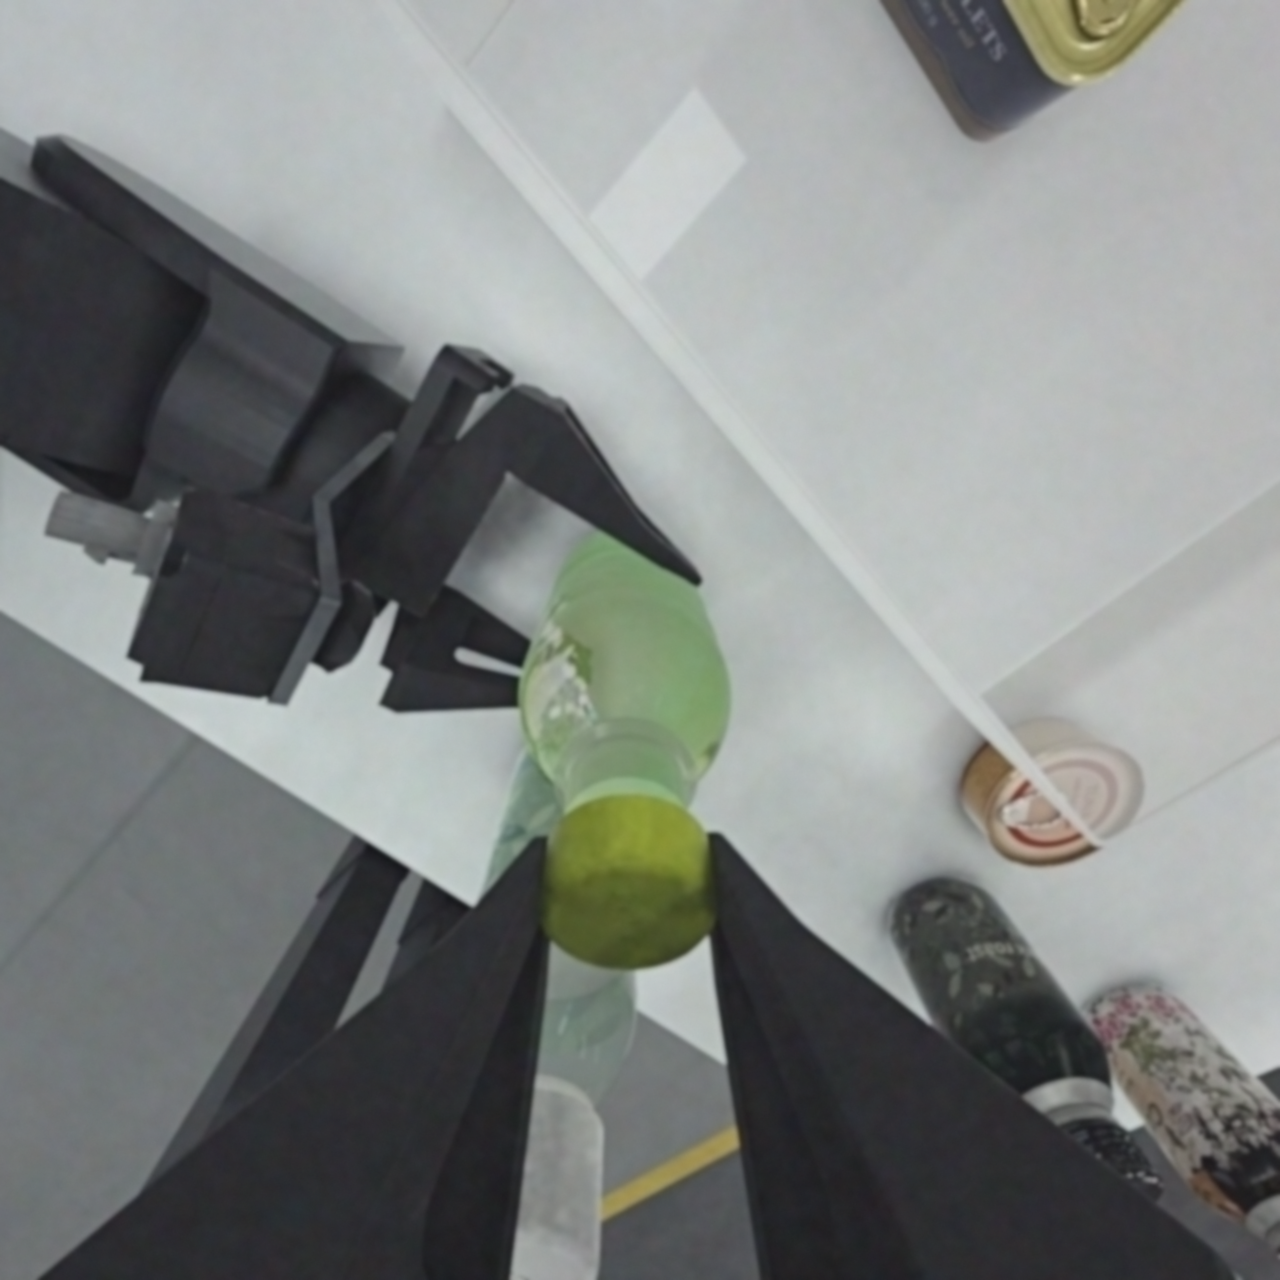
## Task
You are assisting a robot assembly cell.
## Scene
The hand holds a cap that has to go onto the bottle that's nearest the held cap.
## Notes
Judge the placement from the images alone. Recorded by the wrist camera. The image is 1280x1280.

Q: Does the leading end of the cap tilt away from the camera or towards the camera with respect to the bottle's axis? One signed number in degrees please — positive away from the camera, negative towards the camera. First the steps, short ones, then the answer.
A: If it were straight, the cap would be seen about 44° from end-on
It's seen about 50° from end-on
Its tail end leans 50 - 44 = 6° away from the camera, so its leading end points towards the camera
Answer: -6

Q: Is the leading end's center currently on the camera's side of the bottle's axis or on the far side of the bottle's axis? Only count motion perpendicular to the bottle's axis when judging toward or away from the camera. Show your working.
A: Leading end at (628, 853), bottle at (626, 830)
Gap along the axis ≈ 8.2 mm
Pushed straight on, it lands at (627, 823)
Its miss has a component of 6.8 px towards the camera
Scale that way ≈ 3.95 px/mm
Offset = 6.8 / 3.95 = 1.7 mm
Answer: camera's side

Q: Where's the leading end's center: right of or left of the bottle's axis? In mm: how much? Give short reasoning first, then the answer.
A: Leading end at (628, 853), bottle at (626, 830)
Gap along the axis ≈ 8.2 mm
Pushed straight on, it lands at (627, 823)
Its miss has a component of 1.6 px right
Scale that way ≈ 5.0 px/mm
Offset = 1.6 / 5.0 = 0.3 mm
Answer: 0.3 mm right
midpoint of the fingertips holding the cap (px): (628, 859)
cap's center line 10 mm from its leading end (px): (628, 901)
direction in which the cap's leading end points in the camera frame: [-0.02, -0.49, 0.87]
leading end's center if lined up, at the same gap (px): (626, 861)
